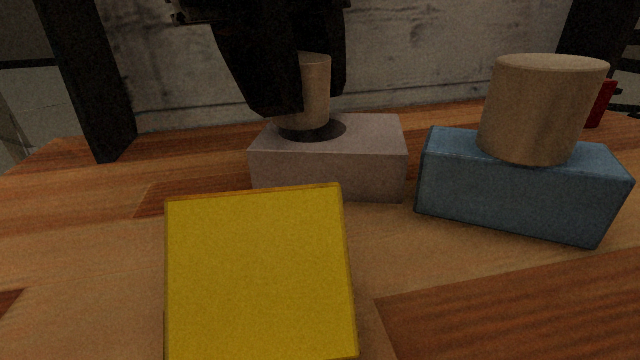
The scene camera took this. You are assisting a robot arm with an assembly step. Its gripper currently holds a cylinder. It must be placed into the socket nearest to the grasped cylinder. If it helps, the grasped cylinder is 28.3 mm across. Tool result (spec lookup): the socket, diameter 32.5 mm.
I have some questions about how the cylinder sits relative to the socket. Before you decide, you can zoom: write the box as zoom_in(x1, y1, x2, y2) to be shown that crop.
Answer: zoom_in(210, 30, 370, 190)
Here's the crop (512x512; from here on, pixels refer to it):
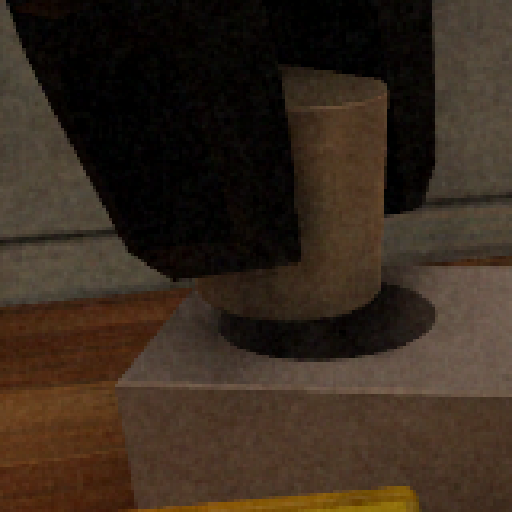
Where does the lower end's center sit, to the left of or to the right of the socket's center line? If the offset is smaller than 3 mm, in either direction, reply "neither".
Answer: left
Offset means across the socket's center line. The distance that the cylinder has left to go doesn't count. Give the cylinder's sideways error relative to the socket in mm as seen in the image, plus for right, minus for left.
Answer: -5.5 mm
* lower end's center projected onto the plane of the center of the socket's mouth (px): (289, 299)
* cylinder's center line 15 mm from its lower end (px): (287, 188)
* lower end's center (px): (288, 285)
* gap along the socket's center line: 2.2 mm
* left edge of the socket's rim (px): (217, 322)
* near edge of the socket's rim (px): (332, 360)
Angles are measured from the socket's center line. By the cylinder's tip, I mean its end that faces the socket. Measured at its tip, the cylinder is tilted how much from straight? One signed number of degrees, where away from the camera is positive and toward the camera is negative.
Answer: +2°
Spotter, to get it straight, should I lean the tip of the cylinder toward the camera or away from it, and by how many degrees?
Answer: Toward the camera, 2°
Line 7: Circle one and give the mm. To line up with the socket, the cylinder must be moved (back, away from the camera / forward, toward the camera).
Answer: Forward, toward the camera, 7.9 mm
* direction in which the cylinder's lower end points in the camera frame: [-0.02, 0.84, 0.55]
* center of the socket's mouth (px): (327, 315)
